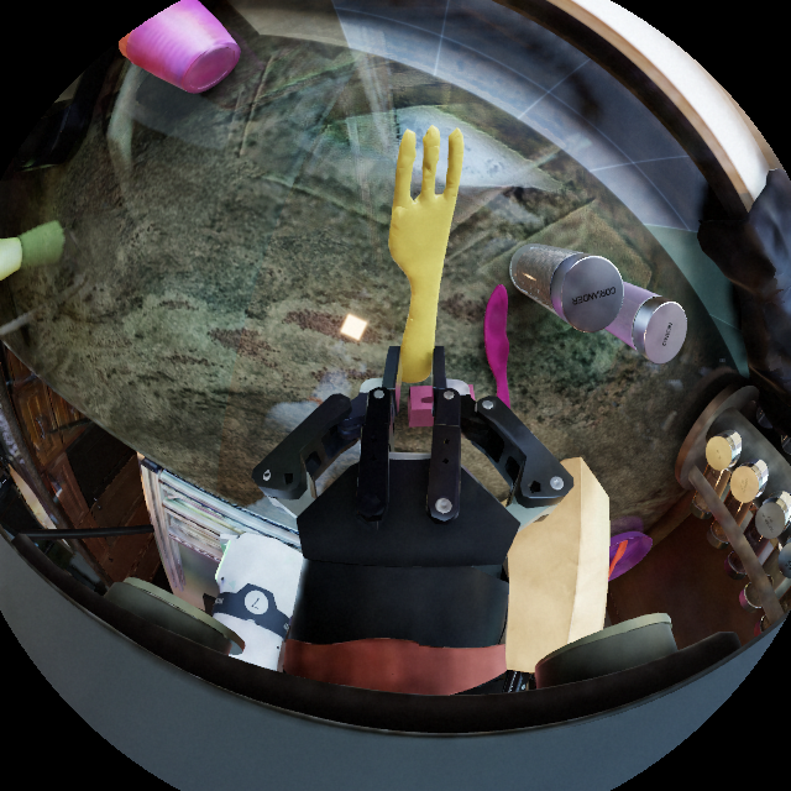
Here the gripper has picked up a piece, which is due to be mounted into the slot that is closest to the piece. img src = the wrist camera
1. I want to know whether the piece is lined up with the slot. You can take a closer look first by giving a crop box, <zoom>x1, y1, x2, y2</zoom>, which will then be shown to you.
<zoom>350, 320, 480, 450</zoom>
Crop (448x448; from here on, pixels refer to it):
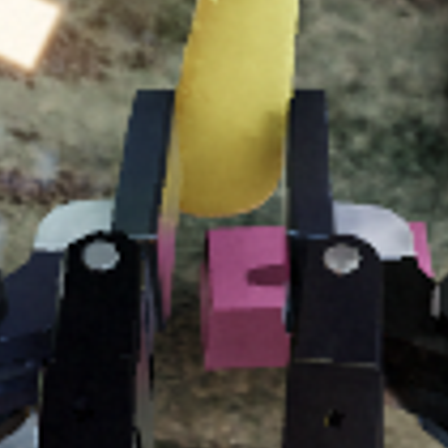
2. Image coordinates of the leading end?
(217, 212)
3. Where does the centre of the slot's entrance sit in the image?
(299, 275)
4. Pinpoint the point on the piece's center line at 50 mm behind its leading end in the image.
(228, 66)
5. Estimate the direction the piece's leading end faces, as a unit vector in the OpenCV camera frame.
[0.01, 0.42, 0.91]
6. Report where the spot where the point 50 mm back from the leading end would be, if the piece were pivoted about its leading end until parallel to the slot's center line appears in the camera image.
(233, 59)
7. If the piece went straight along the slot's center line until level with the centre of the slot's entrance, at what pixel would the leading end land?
(212, 258)
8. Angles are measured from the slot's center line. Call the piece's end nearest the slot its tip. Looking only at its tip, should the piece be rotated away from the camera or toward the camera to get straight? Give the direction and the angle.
Toward the camera, 1.9°
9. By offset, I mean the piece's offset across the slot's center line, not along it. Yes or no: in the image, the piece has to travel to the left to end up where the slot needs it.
No
